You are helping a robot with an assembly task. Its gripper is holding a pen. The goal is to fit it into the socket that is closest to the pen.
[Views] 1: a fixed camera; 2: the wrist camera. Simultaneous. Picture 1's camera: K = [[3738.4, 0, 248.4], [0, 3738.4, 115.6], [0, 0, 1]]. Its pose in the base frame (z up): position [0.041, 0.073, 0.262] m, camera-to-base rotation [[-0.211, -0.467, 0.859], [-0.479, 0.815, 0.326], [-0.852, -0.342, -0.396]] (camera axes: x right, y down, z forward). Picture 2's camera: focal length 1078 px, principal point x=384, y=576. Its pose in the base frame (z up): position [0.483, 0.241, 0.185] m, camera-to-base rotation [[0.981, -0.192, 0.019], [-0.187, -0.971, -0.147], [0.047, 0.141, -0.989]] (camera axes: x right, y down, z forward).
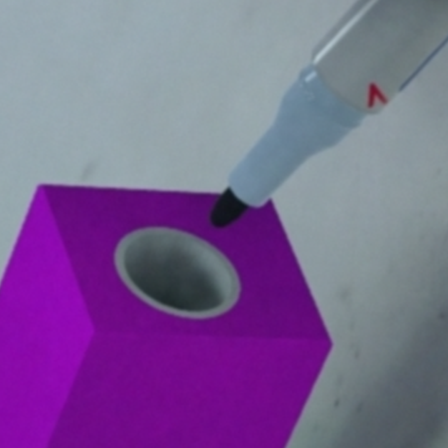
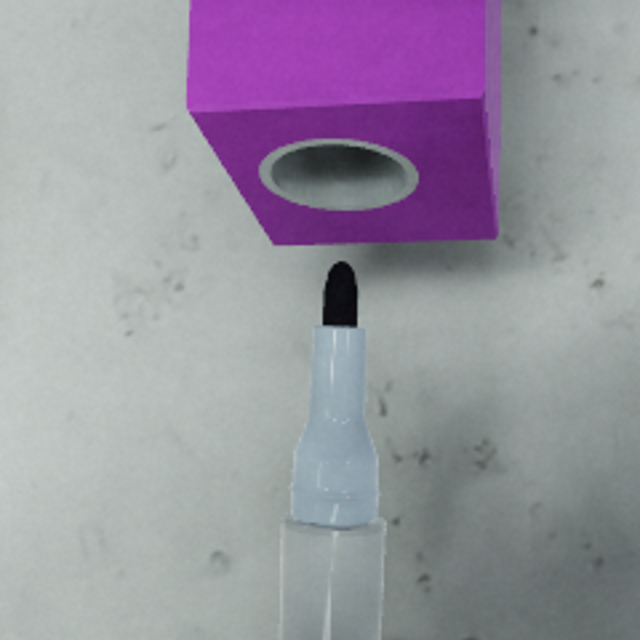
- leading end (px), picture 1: x=213, y=224
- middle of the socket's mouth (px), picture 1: x=177, y=272
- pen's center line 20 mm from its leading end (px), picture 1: x=299, y=132
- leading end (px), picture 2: x=341, y=261
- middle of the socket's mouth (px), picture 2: x=339, y=177
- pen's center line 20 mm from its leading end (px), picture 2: x=336, y=430
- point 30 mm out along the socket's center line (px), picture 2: x=332, y=429
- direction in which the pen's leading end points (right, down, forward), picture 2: [0.04, -0.97, -0.24]
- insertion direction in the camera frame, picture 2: [0.02, -1.00, 0.08]
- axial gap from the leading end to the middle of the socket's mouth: 9 mm
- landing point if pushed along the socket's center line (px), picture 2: x=344, y=186
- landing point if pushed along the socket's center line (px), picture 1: x=192, y=272
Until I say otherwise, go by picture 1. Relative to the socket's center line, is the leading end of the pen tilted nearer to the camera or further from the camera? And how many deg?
6° nearer
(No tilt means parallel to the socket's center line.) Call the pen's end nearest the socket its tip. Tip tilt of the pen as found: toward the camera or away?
As found, the tip is tilted 6° toward the camera.
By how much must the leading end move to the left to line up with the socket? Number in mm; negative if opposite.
+2
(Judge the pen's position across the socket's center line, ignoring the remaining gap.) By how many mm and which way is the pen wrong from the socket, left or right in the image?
2 mm right
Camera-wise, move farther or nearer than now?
Nearer
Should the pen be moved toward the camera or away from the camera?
toward the camera
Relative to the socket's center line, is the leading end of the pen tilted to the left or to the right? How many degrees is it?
17° left
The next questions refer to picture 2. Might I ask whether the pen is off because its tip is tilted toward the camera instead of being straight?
Yes
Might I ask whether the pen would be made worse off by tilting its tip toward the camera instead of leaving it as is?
Yes
